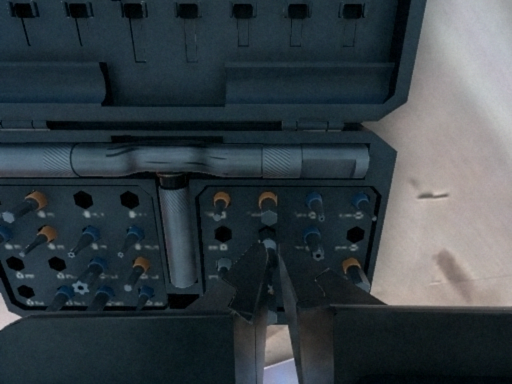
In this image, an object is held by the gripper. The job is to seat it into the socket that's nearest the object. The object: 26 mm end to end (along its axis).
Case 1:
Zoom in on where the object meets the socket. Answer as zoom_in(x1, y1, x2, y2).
zoom_in(220, 190, 320, 290)
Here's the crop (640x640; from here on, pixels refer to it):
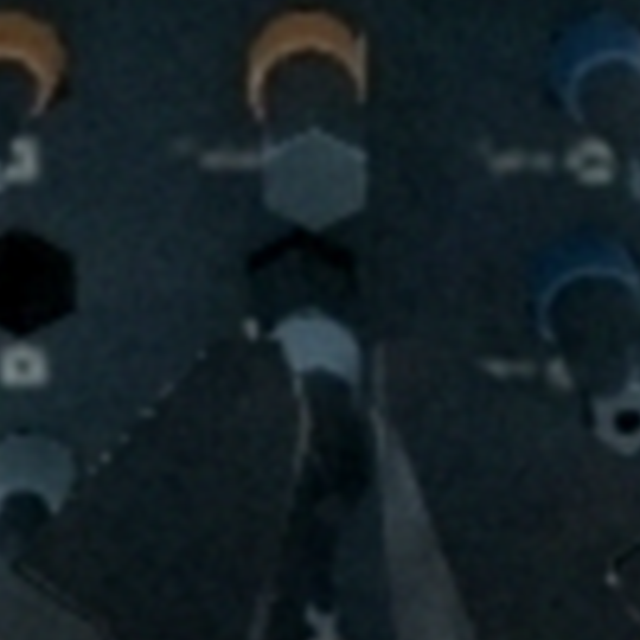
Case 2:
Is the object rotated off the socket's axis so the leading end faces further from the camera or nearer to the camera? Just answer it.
further
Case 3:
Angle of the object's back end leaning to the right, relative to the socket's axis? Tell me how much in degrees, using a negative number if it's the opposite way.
+3
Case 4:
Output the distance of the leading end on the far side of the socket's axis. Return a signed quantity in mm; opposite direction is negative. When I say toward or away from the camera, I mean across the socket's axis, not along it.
+1
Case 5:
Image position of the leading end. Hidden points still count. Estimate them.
(297, 296)
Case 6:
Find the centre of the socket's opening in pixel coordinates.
(302, 284)
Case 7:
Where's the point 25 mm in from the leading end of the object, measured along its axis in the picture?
(330, 504)
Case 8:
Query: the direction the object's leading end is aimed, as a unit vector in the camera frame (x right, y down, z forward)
[-0.03, -0.27, 0.96]
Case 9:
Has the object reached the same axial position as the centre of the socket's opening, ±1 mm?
yes
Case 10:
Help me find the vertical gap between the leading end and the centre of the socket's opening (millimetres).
1 mm
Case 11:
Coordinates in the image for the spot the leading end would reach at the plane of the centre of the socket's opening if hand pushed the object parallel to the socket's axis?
(296, 291)
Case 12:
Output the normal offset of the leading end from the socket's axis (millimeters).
1 mm
